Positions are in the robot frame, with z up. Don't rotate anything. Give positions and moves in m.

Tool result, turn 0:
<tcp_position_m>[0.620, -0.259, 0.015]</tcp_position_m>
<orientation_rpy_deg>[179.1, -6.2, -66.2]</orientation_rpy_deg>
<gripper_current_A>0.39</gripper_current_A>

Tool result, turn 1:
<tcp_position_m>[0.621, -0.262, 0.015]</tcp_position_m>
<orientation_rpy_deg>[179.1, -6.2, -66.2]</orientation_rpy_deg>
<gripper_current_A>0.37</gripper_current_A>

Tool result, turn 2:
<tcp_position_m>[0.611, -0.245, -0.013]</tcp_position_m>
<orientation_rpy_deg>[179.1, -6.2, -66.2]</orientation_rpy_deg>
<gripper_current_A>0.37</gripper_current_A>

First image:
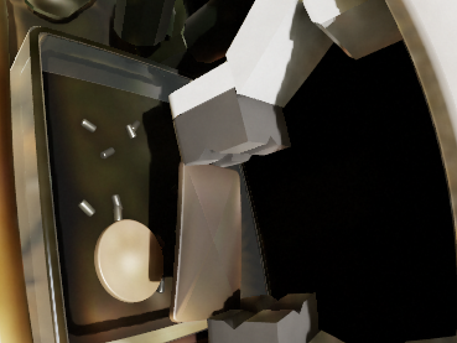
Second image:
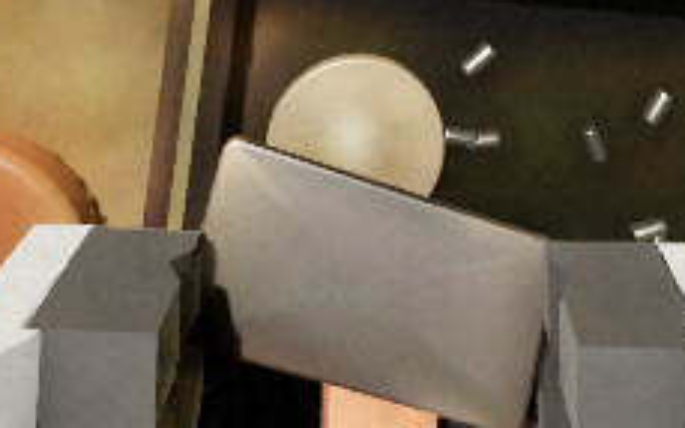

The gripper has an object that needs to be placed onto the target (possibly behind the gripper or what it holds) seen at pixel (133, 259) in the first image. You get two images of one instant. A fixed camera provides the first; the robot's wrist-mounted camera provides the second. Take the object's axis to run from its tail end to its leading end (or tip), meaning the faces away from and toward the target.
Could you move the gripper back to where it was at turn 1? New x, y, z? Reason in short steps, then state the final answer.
Now at [0.611, -0.245, -0.013]
Move by [0.010, -0.017, 0.028]
x: 0.611 + 0.010 = 0.621
y: -0.245 - 0.017 = -0.262
z: -0.013 + 0.028 = 0.015
Answer: [0.621, -0.262, 0.015]

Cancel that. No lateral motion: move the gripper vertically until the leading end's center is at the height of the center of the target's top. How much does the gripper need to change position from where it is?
[0.000, 0.000, -0.021]

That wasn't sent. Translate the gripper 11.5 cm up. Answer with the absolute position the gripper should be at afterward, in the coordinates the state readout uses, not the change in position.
[0.611, -0.245, 0.102]
